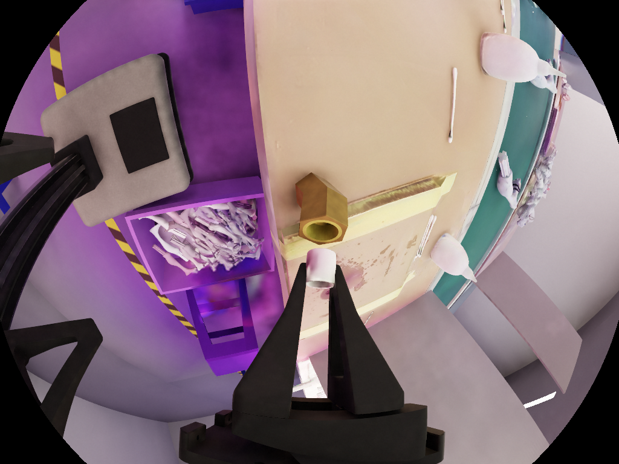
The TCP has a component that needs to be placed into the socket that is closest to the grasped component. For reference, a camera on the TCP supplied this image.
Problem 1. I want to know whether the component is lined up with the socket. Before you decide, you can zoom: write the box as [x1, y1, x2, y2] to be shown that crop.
[290, 200, 390, 300]
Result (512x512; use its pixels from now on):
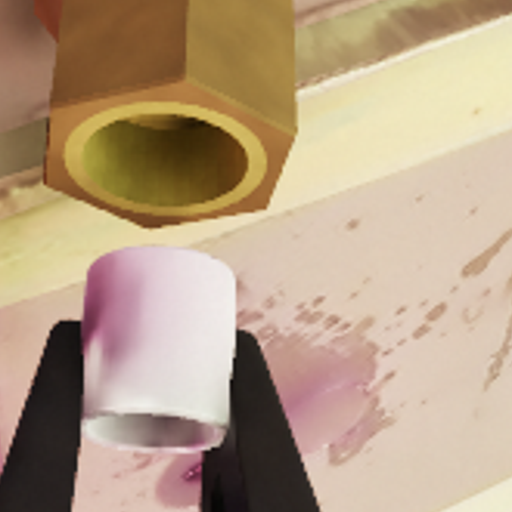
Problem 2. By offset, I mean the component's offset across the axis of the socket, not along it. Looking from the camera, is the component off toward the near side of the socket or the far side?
Far side
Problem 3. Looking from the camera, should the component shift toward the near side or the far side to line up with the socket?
Near side
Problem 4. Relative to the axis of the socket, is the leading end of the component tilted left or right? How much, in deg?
0°
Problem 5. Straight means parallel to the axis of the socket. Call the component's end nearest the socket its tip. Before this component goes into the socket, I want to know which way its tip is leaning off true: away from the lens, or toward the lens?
Toward the lens
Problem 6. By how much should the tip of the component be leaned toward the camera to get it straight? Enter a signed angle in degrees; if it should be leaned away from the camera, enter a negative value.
-4°
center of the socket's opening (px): (164, 162)
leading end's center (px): (160, 275)
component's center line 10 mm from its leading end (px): (155, 362)
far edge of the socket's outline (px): (162, 206)
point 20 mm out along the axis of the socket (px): (154, 335)
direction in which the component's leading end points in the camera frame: [0.07, -0.87, 0.49]
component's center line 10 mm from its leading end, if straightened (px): (155, 360)
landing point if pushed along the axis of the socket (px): (164, 205)
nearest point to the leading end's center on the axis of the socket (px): (160, 235)
